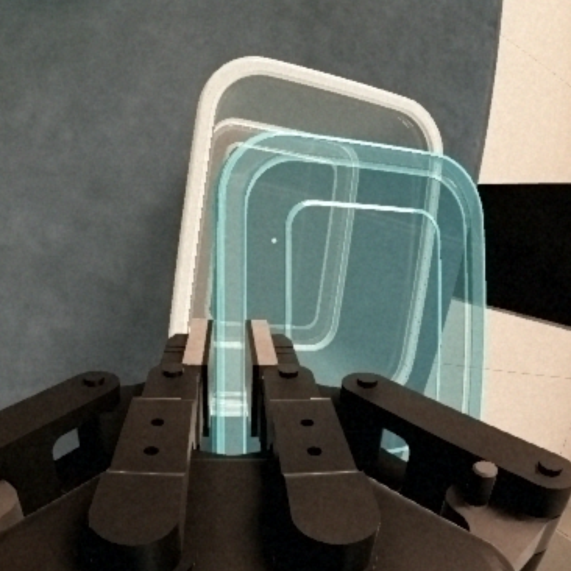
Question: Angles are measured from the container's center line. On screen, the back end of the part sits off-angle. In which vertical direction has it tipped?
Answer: Up
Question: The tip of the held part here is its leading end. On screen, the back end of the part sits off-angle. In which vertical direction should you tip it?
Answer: Down
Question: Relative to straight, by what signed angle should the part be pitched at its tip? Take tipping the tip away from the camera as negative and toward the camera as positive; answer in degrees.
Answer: +4°
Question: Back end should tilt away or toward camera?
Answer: away
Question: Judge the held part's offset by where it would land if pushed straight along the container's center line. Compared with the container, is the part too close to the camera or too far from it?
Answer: Too far
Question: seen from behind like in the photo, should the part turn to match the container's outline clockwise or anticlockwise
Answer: clockwise
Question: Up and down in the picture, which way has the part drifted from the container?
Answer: Down
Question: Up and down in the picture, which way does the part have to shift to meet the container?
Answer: Up
